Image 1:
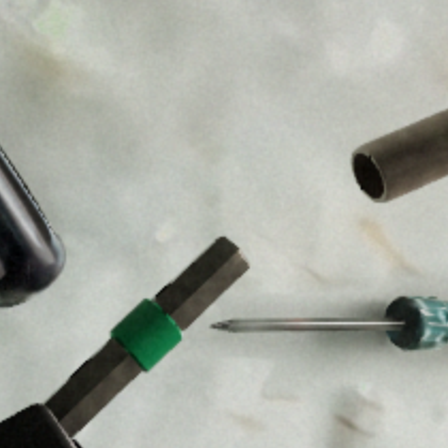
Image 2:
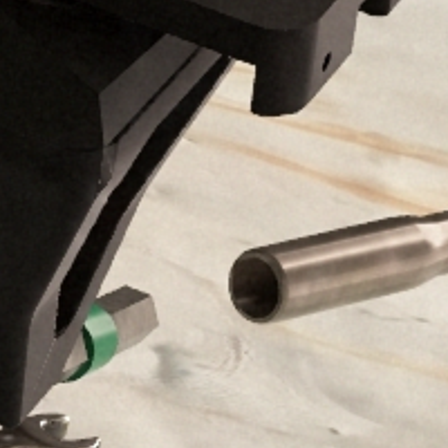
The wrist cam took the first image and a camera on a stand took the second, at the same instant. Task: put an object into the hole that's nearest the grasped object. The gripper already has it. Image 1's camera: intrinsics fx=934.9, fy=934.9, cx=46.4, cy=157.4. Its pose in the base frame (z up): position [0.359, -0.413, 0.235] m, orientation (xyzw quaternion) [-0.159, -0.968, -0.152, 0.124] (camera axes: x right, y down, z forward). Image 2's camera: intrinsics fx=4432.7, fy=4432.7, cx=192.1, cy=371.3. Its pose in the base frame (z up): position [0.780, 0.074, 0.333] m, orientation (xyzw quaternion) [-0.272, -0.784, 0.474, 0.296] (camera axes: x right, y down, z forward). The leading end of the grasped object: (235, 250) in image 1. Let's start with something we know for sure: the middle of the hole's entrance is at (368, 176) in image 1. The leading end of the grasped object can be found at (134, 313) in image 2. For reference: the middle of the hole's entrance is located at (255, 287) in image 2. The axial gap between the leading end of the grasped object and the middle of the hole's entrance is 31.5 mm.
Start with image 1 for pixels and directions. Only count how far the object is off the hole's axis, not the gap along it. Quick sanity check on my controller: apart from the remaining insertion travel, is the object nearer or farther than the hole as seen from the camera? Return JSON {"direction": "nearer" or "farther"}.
{"direction": "nearer"}
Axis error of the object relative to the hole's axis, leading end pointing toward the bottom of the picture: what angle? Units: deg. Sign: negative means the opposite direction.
-19
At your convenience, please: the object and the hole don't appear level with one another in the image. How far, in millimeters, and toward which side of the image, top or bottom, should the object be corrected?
Toward the top, 3 mm
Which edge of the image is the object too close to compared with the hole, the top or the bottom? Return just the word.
bottom
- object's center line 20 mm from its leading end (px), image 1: (159, 322)
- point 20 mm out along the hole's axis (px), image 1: (279, 214)
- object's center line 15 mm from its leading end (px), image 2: (96, 331)
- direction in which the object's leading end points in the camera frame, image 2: [0.37, -0.19, 0.91]
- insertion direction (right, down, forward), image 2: [0.66, -0.17, 0.73]
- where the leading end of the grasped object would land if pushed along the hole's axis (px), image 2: (268, 281)
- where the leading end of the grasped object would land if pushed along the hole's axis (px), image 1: (376, 189)
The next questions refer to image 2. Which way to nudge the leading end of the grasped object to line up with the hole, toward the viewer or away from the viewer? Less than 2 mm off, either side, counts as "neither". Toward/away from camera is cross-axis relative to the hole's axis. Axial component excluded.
away
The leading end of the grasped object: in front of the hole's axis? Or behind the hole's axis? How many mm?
3 mm in front
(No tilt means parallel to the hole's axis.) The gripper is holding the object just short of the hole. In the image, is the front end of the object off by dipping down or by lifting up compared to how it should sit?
up
